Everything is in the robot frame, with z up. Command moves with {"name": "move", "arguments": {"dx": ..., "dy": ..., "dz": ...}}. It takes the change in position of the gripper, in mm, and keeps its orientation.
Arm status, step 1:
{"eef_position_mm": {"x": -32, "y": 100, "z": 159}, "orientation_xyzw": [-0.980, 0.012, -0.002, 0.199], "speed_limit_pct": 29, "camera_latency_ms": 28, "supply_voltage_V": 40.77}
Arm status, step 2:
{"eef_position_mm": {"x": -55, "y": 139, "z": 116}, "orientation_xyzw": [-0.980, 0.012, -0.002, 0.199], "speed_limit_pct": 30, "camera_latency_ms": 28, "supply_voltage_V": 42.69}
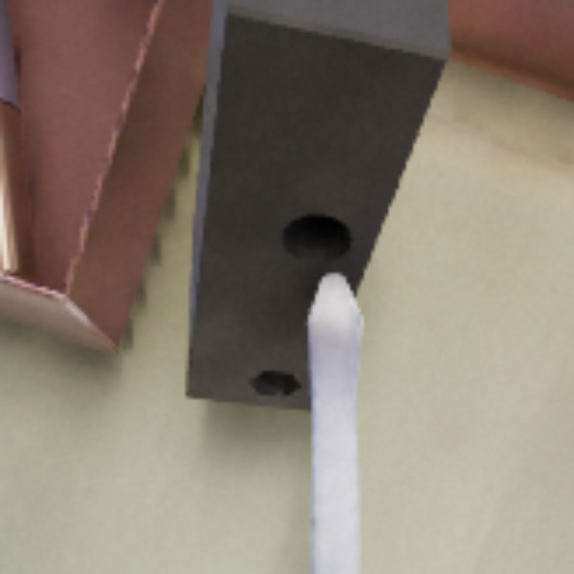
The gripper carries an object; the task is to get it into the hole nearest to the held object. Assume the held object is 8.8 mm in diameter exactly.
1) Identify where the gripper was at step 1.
{"x": -32, "y": 100, "z": 159}
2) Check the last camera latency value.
28 ms
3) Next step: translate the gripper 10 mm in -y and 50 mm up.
{"name": "move", "arguments": {"dx": 0, "dy": -10, "dz": 50}}
